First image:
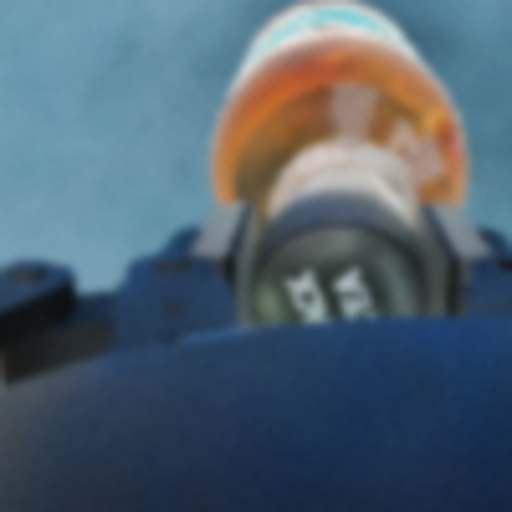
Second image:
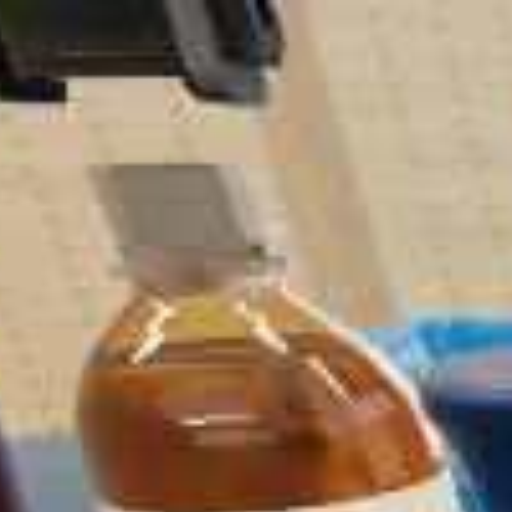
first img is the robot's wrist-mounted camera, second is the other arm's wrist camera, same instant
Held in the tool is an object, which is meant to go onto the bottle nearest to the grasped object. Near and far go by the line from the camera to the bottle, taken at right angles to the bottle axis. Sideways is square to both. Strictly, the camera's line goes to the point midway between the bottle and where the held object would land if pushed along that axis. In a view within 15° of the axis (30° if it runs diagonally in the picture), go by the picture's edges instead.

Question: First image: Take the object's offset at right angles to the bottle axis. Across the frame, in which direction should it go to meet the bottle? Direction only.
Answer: right

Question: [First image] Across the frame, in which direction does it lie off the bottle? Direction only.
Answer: left

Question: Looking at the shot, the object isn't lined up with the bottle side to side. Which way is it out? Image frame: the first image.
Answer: Left
